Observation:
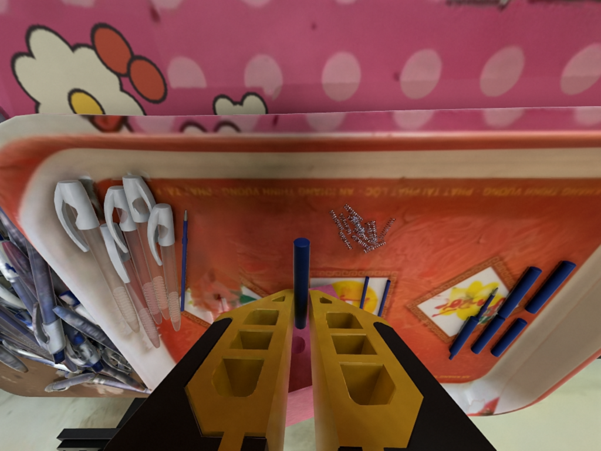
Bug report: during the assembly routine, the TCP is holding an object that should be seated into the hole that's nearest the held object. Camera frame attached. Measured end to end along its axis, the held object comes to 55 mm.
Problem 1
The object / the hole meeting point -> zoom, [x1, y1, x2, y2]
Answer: [230, 280, 360, 410]
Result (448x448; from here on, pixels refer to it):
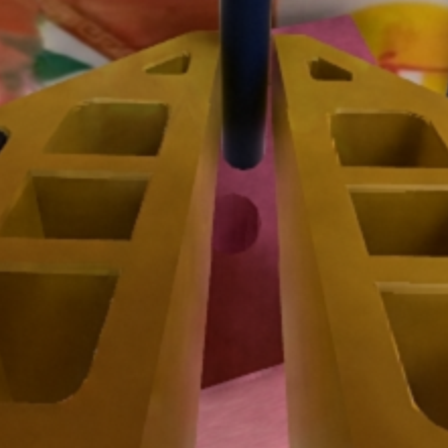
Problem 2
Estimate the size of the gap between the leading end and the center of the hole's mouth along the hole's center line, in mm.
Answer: 24 mm
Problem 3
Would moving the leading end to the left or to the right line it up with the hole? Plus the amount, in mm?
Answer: Left, 2 mm
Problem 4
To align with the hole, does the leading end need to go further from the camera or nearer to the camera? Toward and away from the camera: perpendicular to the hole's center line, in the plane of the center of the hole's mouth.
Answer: Further
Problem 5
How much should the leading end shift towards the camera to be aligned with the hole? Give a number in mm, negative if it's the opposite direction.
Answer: -3
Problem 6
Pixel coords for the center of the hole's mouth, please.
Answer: (231, 222)
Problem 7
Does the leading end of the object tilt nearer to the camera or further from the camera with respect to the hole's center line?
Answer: Further
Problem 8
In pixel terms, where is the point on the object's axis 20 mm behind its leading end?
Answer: (244, 67)
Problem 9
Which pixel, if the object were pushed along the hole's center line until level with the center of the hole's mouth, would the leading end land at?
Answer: (242, 239)
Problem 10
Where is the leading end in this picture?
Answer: (243, 150)
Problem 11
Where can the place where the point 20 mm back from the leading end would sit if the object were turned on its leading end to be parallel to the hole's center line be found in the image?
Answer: (244, 59)
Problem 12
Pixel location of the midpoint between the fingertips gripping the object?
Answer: (244, 58)
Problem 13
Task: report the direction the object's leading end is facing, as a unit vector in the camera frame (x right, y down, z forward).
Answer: [-0.01, 0.86, 0.51]
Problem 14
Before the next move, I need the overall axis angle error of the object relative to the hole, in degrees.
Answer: 4°
